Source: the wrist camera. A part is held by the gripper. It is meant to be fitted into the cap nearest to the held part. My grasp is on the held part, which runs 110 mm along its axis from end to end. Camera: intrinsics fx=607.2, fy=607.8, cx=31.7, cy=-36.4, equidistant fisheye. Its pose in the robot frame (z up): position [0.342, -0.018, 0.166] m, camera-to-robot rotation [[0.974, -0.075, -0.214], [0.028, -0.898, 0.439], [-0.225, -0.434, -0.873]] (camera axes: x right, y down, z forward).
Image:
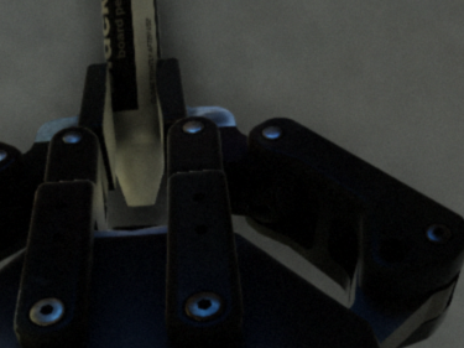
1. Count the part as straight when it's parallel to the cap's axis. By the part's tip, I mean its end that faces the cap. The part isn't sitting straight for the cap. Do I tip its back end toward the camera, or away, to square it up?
Away
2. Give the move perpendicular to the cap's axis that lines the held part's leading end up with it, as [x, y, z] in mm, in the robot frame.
[-2.0, -0.1, -1.9]
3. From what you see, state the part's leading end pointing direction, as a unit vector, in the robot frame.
[0.03, -0.99, -0.14]
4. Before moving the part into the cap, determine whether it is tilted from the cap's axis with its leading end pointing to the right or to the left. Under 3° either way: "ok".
ok
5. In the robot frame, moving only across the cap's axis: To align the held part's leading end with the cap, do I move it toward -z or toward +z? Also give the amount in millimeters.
Hard to tell from this view: somewhere between 11.0 mm -z and 13.0 mm +z. A closer look or another angle would help.
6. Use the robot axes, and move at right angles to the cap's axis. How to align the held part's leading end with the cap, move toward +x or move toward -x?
-x
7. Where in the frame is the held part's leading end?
(141, 204)
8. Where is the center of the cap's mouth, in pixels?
(135, 227)
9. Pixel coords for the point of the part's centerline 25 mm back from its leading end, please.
(137, 123)
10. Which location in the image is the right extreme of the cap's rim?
(159, 226)
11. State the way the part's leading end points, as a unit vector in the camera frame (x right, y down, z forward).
[0.03, 0.95, -0.32]
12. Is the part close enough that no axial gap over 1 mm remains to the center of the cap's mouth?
No
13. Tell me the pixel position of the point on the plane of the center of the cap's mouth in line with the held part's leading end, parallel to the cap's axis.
(141, 227)
